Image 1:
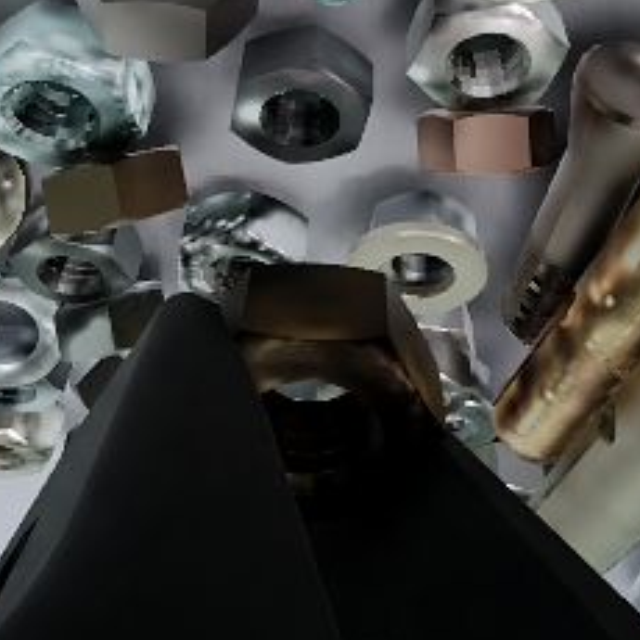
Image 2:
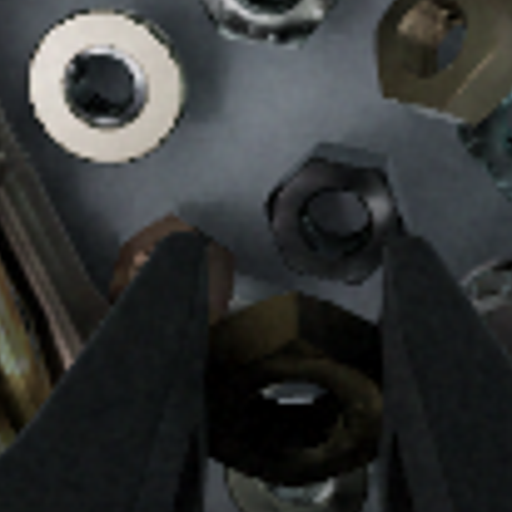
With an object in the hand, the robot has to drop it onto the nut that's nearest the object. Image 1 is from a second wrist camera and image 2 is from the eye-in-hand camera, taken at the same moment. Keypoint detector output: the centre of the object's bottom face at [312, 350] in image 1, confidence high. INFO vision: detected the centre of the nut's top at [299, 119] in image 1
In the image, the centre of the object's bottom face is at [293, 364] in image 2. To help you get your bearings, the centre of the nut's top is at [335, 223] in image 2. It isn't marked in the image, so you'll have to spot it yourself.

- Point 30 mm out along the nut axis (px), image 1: [268, 451]
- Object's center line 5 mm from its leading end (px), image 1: [309, 409]
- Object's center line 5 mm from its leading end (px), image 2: [293, 404]
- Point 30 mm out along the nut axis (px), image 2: [294, 354]
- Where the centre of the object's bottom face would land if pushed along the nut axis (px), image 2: [326, 257]
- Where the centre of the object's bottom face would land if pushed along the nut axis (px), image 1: [327, 99]
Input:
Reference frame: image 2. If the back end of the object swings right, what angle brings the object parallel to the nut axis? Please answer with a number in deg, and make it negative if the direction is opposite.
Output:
-11.9
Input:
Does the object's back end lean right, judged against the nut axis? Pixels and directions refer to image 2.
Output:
Yes
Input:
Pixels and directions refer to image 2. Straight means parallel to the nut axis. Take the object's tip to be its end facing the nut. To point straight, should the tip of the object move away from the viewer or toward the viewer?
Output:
away
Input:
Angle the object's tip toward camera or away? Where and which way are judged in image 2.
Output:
away
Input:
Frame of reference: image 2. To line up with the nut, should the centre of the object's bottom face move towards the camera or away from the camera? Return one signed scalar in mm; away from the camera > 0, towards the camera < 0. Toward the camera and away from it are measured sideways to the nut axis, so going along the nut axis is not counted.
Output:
-3.7
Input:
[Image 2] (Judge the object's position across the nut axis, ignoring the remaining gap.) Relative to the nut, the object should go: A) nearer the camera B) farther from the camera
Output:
A
